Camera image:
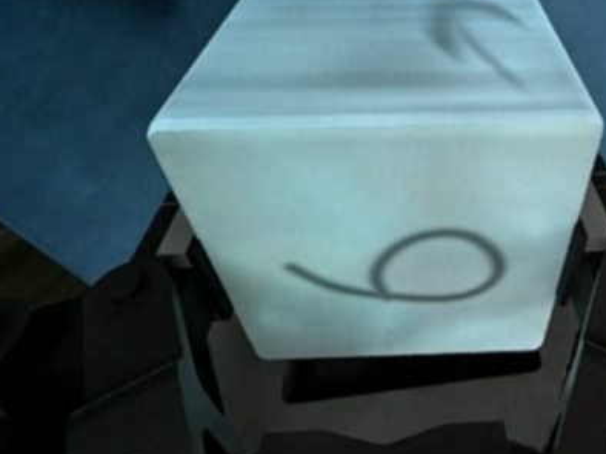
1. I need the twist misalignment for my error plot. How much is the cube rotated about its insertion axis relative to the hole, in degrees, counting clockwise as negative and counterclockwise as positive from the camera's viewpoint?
-5°
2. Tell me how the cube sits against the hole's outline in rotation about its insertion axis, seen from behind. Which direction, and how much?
Clockwise, 5 degrees
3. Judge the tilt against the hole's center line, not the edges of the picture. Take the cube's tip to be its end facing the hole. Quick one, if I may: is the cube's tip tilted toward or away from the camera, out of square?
Toward
